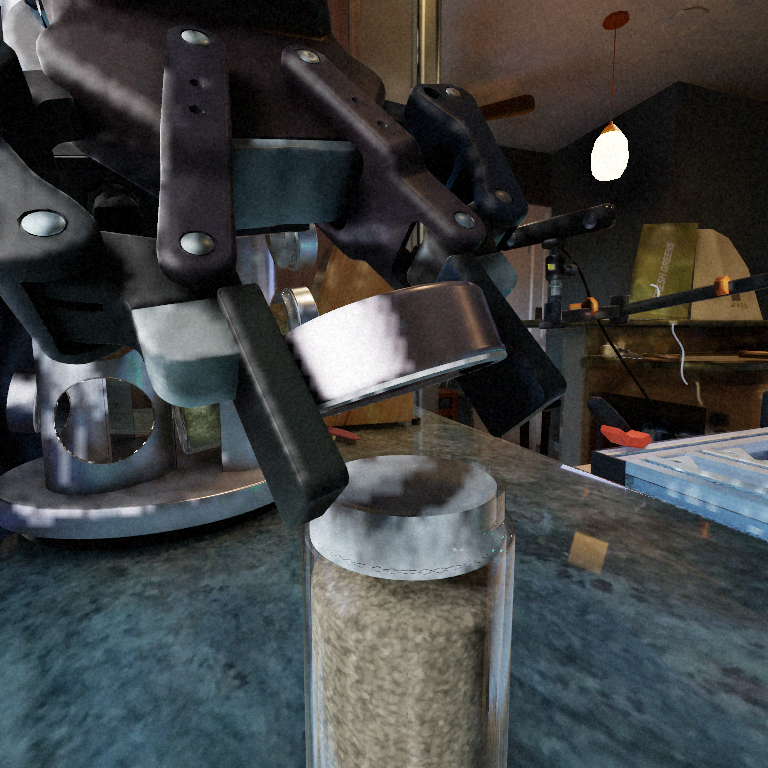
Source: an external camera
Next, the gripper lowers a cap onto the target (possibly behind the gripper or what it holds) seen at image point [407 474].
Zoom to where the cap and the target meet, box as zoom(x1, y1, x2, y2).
zoom(130, 270, 580, 720)
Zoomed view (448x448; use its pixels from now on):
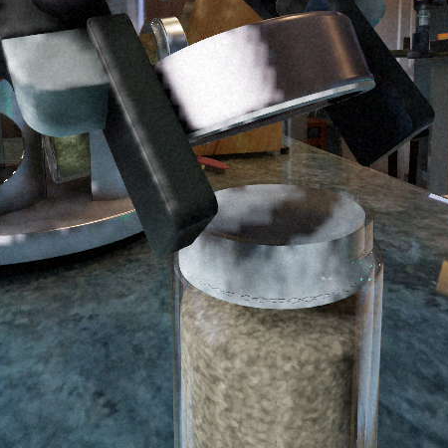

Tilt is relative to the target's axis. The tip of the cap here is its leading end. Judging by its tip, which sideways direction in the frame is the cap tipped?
Right

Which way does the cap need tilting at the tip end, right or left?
Left

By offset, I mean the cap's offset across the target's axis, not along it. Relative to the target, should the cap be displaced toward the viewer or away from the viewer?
Away from the viewer

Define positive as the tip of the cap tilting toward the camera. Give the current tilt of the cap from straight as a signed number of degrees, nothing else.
10
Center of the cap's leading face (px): (266, 122)
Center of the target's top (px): (275, 203)
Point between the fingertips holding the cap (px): (317, 195)
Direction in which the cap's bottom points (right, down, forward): [0.30, 0.95, -0.07]
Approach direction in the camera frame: [0.01, 0.99, 0.11]
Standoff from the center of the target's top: 17.5 mm
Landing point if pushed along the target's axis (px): (266, 206)
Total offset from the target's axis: 2.9 mm
